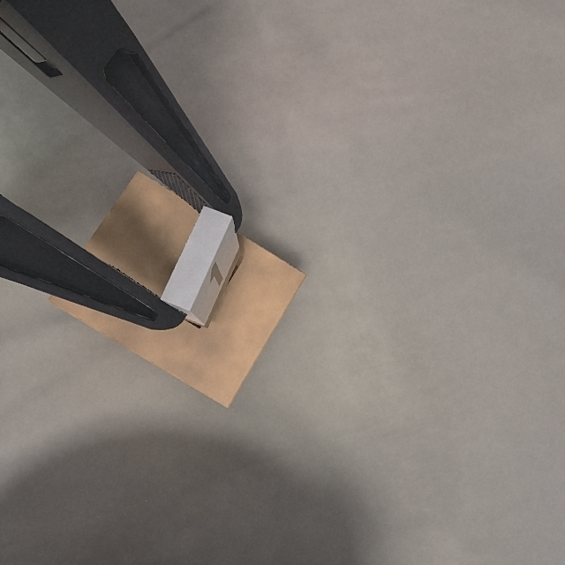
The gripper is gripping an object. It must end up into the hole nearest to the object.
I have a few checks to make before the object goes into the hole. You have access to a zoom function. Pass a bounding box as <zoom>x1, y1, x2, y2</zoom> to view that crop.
<zoom>100, 220, 270, 390</zoom>
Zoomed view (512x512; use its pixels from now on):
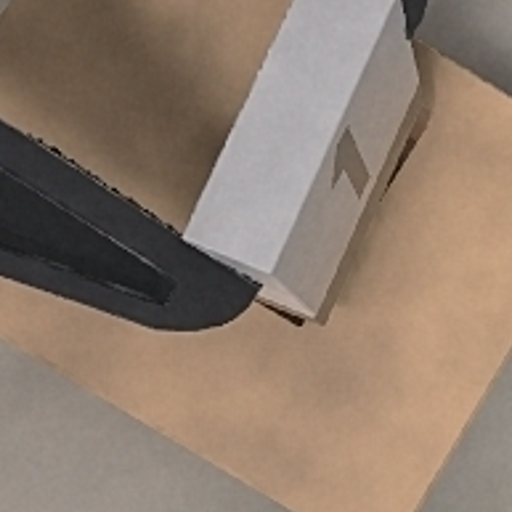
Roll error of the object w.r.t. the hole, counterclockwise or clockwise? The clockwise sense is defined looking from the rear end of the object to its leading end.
counterclockwise
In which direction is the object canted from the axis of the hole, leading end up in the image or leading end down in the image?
down
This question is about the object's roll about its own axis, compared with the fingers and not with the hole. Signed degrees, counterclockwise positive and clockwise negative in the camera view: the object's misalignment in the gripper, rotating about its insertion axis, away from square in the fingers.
7.8°
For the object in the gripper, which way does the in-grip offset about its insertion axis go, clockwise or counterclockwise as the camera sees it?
counterclockwise
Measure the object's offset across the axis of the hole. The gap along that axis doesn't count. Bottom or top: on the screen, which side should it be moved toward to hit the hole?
top
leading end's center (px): [342, 200]
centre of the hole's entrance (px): [331, 196]
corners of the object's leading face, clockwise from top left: [357, 77], [424, 104], [326, 328], [257, 299]
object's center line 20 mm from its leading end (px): [316, 155]
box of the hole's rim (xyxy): [223, 68, 434, 328]
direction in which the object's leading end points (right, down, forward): [-0.02, 0.22, 0.98]
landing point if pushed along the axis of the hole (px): [341, 207]
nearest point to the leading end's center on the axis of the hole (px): [331, 189]
